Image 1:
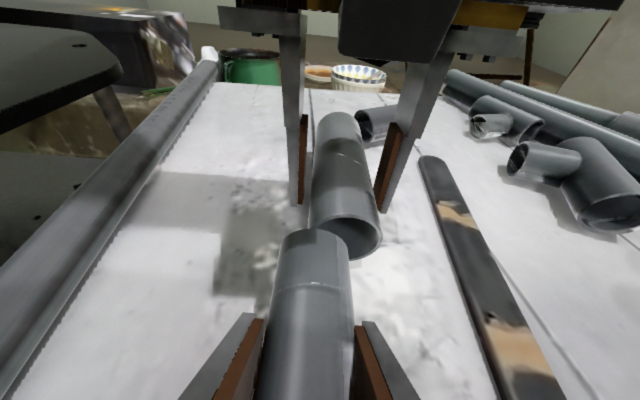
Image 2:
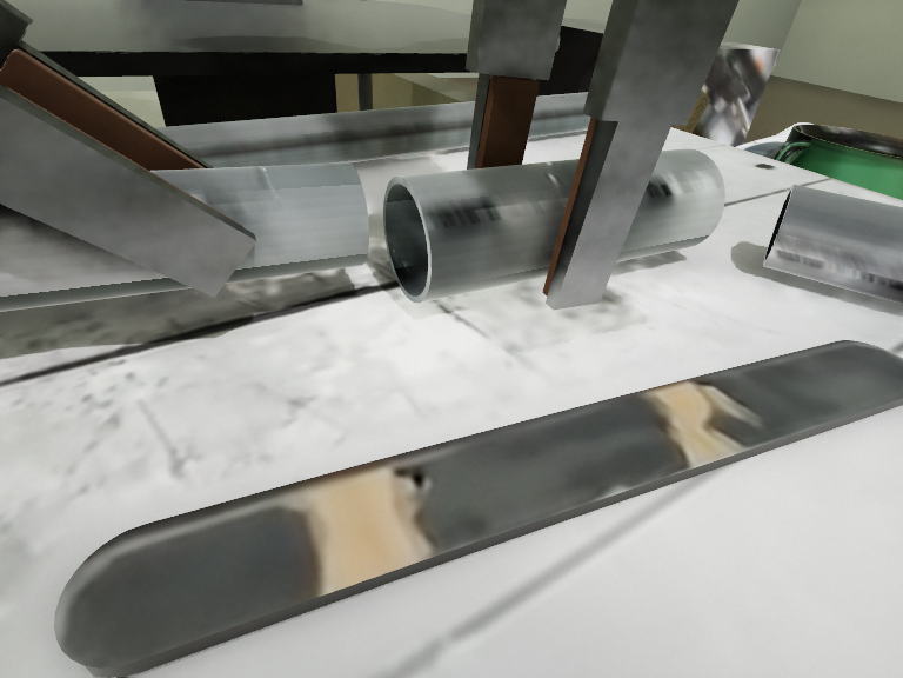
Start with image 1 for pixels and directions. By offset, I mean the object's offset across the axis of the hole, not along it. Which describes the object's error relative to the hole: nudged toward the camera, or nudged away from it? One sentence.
It's nudged toward the camera.
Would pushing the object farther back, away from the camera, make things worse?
No
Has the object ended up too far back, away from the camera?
No
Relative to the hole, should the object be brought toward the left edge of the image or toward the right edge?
It should be brought toward the right edge.
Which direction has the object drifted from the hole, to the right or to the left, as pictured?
It has drifted to the left.
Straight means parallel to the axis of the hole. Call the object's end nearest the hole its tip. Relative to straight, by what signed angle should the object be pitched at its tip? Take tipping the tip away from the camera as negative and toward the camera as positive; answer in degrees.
+3.5°
